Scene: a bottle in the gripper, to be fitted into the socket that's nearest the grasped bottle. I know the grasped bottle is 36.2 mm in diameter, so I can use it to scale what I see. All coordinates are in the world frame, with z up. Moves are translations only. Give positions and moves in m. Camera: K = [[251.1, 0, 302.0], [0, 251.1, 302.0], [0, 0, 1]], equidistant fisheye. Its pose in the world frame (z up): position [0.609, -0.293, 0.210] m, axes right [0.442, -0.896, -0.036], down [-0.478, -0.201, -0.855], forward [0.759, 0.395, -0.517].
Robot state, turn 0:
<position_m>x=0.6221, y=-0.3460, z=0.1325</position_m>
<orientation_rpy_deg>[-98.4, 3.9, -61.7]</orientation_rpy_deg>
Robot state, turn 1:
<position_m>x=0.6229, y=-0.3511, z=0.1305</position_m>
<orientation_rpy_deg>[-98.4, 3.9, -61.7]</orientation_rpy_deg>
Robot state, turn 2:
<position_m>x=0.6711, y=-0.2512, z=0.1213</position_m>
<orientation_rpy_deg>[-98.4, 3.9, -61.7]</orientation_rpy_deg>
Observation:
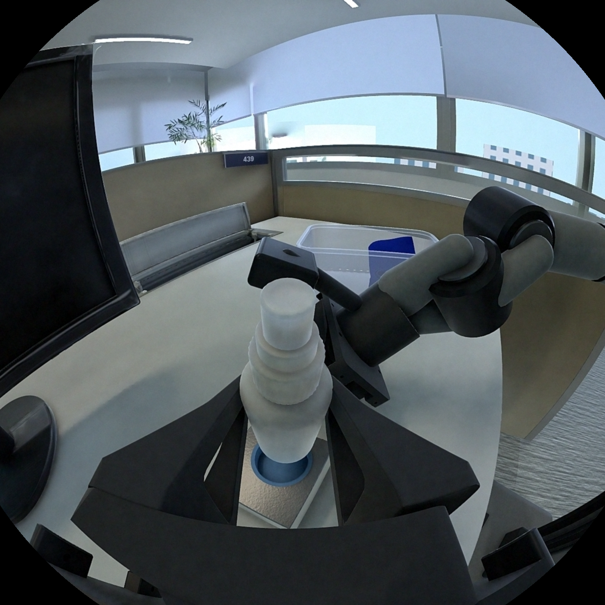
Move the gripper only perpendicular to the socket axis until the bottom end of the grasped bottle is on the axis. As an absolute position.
x=0.6649, y=-0.2482, z=0.1213

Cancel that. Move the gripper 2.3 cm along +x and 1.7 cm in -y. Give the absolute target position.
x=0.6941, y=-0.2682, z=0.1213

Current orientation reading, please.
[-98.4, 3.9, -61.7]

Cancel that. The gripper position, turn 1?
x=0.6229, y=-0.3511, z=0.1305
